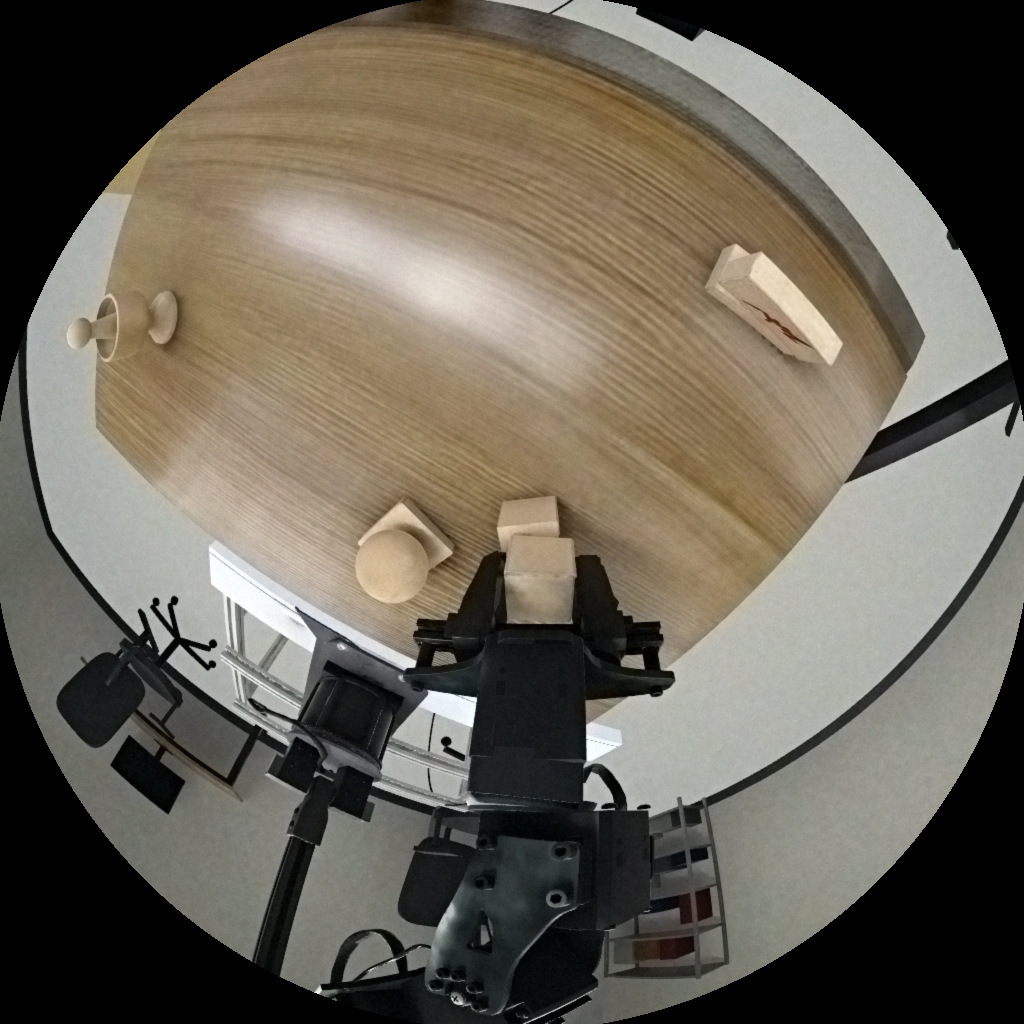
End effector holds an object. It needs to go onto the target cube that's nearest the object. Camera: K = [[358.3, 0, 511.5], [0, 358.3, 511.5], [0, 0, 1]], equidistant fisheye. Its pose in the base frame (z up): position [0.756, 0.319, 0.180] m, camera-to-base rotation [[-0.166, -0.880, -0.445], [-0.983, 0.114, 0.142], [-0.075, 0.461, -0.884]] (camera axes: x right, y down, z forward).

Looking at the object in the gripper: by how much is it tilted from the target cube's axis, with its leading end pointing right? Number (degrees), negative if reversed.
1

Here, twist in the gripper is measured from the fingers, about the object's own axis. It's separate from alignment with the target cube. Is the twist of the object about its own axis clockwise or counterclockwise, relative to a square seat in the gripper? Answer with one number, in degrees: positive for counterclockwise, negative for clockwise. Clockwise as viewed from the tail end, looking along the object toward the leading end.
-4

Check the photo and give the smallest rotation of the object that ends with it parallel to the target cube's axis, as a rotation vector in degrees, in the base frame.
[1, 1, 0]

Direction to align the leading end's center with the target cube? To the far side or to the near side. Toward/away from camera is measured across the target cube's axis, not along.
near side

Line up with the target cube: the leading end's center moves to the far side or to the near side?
near side

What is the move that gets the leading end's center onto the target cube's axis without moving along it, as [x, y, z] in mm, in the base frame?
[7.0, 4.2, 0.0]

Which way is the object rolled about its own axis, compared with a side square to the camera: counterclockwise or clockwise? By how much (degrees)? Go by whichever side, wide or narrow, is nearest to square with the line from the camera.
2° clockwise

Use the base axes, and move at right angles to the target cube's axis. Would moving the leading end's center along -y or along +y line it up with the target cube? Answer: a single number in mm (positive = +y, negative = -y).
4

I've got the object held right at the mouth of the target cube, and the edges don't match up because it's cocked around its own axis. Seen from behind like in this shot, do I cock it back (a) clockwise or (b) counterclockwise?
b

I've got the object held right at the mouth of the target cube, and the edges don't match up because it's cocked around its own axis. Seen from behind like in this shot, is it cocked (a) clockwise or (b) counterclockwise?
a

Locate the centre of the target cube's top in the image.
[530, 548]

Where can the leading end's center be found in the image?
[540, 561]

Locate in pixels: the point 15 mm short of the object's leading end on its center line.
[540, 580]

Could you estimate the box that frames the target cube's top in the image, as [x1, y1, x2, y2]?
[495, 520, 563, 574]

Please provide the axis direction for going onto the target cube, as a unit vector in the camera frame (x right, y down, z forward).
[0.07, -0.46, 0.88]

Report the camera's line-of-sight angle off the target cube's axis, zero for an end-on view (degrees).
33

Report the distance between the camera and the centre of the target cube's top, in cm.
18.0 cm

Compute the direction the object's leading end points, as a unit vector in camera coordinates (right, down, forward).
[0.09, -0.48, 0.87]

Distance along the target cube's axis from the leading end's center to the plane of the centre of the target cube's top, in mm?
2 mm

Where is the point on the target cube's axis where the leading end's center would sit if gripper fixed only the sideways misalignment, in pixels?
[530, 551]

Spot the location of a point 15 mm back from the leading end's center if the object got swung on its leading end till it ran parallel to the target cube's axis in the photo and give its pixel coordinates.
[540, 580]

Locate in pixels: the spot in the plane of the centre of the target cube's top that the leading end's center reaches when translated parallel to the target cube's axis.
[540, 559]

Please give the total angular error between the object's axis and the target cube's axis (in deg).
1

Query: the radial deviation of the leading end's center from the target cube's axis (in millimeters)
8
